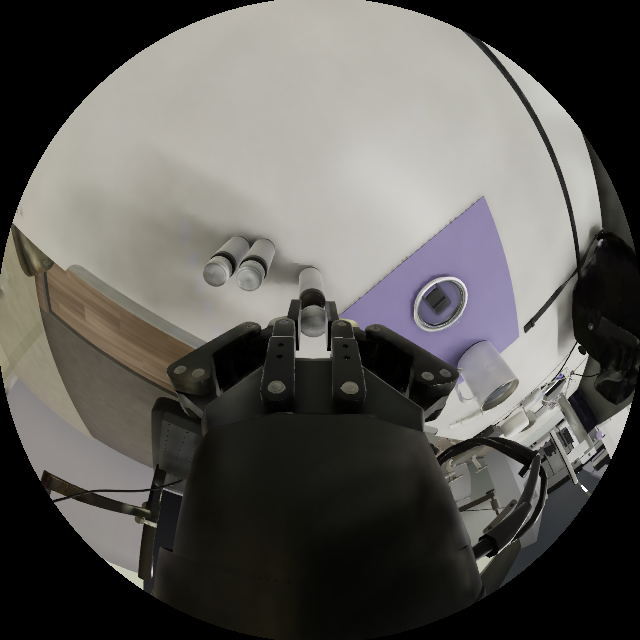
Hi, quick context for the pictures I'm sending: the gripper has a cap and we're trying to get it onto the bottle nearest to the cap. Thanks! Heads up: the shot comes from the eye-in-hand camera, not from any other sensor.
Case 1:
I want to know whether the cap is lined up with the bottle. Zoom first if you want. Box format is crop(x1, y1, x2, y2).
crop(260, 270, 360, 370)
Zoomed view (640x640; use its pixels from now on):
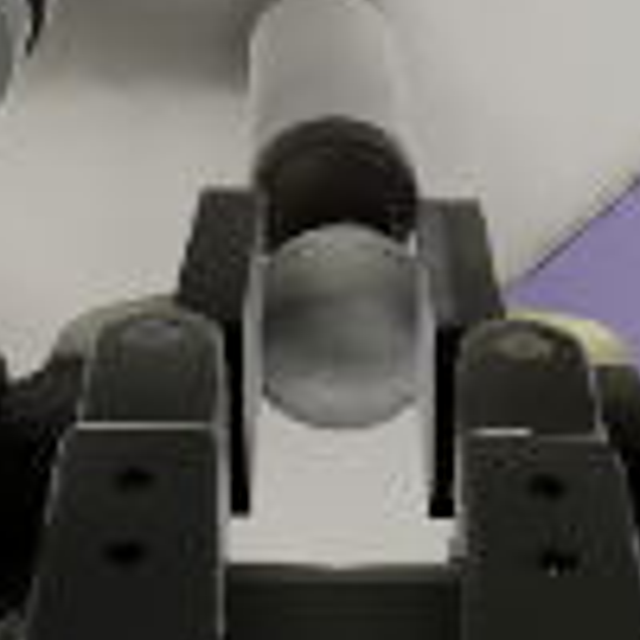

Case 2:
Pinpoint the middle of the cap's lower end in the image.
(342, 297)

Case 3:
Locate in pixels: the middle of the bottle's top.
(336, 248)

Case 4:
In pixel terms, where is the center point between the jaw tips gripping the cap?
(342, 273)

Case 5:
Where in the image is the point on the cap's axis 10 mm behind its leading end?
(341, 348)

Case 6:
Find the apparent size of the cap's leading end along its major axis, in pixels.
174 px

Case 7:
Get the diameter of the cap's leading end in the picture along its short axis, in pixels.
139 px

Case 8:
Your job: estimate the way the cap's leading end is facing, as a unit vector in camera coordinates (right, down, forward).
[-0.01, -0.61, 0.79]

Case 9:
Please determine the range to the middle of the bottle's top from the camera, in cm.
18.7 cm

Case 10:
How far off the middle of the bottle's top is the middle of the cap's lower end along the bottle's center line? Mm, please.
14 mm

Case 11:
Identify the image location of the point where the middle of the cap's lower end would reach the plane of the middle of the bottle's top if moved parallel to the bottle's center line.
(337, 235)

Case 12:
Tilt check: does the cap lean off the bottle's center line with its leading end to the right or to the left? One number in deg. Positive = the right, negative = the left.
3

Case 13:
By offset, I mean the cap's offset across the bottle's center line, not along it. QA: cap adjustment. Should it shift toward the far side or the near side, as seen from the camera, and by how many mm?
Far side, 2 mm

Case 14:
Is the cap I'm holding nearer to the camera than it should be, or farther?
It's nearer than it should be.

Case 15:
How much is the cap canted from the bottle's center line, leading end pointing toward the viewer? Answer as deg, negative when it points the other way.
2

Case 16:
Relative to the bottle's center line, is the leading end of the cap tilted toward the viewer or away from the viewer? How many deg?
toward, 2°

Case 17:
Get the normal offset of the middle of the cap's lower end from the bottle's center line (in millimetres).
2 mm
